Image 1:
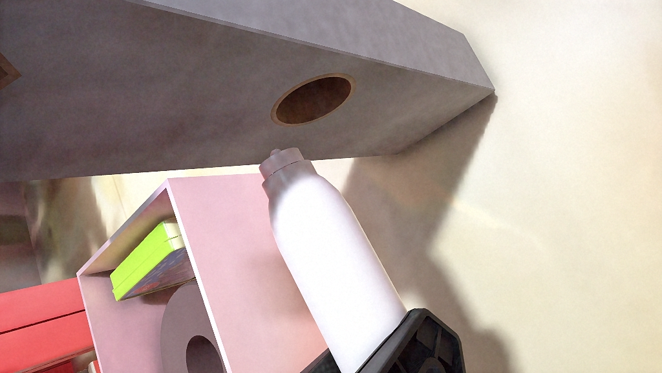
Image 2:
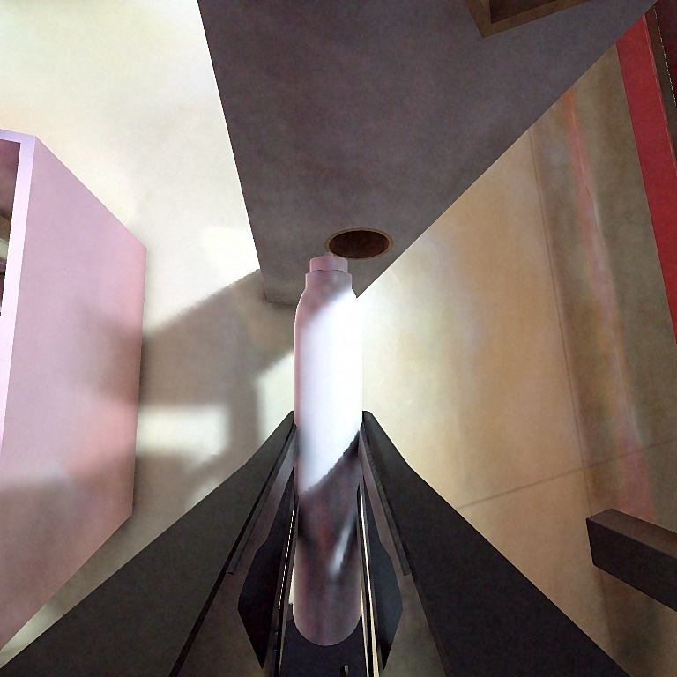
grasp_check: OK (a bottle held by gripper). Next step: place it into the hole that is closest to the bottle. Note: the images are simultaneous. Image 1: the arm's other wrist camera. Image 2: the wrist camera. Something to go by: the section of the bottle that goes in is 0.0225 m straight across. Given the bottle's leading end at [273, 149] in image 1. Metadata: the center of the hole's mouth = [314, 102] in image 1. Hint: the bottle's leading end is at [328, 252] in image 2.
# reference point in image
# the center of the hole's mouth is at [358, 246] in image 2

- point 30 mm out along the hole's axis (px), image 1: [355, 196]
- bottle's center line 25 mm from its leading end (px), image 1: [314, 226]
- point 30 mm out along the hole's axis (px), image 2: [359, 322]
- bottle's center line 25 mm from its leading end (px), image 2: [328, 325]
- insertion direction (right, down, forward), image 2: [0.00, -0.99, 0.12]
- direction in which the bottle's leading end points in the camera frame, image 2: [0.01, -1.00, -0.01]
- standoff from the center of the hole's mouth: 7.9 mm
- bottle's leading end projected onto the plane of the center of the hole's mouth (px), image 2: [329, 230]
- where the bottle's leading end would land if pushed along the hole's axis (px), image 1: [264, 126]

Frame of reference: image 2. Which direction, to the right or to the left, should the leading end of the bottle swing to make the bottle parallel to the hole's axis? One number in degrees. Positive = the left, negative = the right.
1

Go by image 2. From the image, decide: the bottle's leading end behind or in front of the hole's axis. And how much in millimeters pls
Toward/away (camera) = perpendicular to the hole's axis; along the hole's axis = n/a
12.1 mm in front

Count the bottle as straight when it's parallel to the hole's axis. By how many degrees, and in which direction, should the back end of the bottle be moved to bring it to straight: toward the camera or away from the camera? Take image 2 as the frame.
7°, toward the camera

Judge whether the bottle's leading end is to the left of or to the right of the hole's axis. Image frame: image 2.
left
